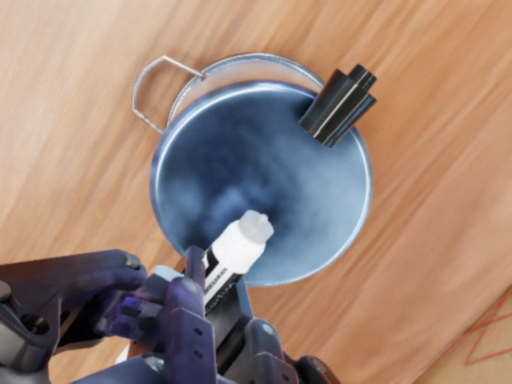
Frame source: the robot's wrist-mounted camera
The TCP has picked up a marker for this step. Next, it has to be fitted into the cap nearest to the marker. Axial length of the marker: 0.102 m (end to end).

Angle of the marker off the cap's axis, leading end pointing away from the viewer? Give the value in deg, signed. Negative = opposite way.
-5
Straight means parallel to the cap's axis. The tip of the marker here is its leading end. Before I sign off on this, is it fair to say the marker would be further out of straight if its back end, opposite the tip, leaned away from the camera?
Yes
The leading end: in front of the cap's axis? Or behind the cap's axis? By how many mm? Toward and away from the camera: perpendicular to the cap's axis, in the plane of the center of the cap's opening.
Can't tell exactly from this view: probably between 11.0 mm in front and 1.0 mm behind. A closer look or another angle would help.
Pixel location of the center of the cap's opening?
[315, 135]
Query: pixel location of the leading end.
[265, 215]
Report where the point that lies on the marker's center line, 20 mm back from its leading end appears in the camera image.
[235, 251]
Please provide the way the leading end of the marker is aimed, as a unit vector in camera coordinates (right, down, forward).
[0.59, -0.71, -0.38]
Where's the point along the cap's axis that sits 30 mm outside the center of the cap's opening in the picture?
[265, 197]
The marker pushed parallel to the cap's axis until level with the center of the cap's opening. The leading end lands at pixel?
[323, 145]
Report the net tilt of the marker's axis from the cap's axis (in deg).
5
